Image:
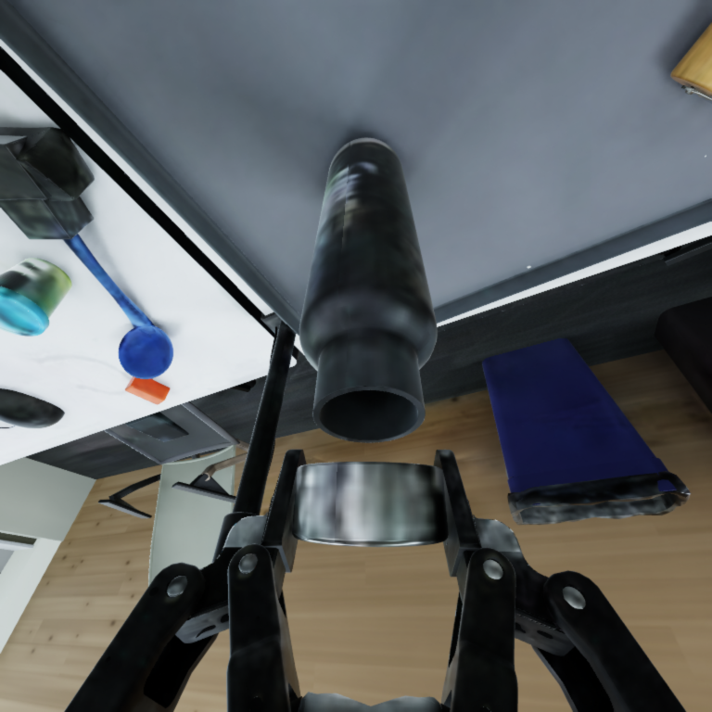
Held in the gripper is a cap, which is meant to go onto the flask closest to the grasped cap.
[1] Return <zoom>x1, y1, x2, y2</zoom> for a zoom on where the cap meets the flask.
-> <zoom>250, 330, 530, 610</zoom>
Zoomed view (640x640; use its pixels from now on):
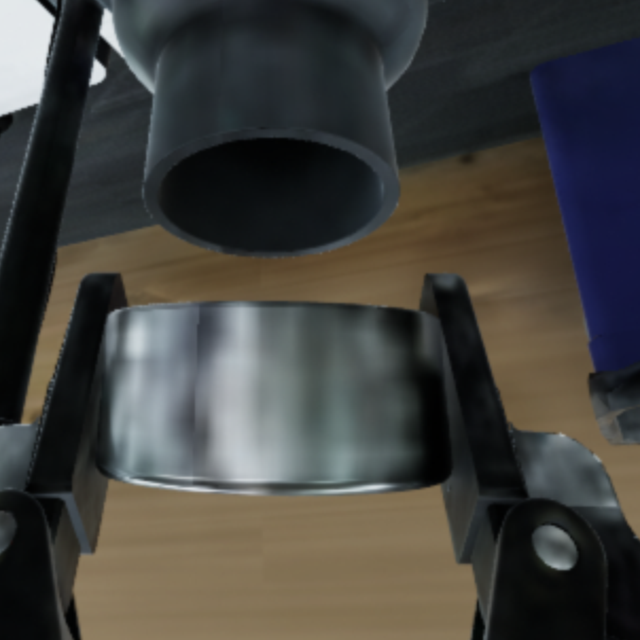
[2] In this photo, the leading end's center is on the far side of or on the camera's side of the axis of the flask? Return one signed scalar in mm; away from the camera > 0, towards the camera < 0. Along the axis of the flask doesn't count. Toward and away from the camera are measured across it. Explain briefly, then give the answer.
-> Leading end at x=272, y=317, flask at x=270, y=202
Gap along the axis ≈ 20.5 mm
Pushed straight on, it lands at x=270, y=211
Its miss has a component of 9.2 px away from the camera
Scale that way ≈ 2.61 px/mm
Offset = 9.2 / 2.61 = 3.5 mm
Final answer: 3.5
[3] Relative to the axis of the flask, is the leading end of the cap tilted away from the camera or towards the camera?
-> Towards
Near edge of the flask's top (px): x=269, y=127
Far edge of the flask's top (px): x=271, y=259
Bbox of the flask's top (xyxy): [142, 127, 400, 258]
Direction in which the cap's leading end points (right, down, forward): [0.01, -0.91, 0.41]
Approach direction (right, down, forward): [0.01, -0.76, 0.65]
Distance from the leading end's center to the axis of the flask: 3.5 mm
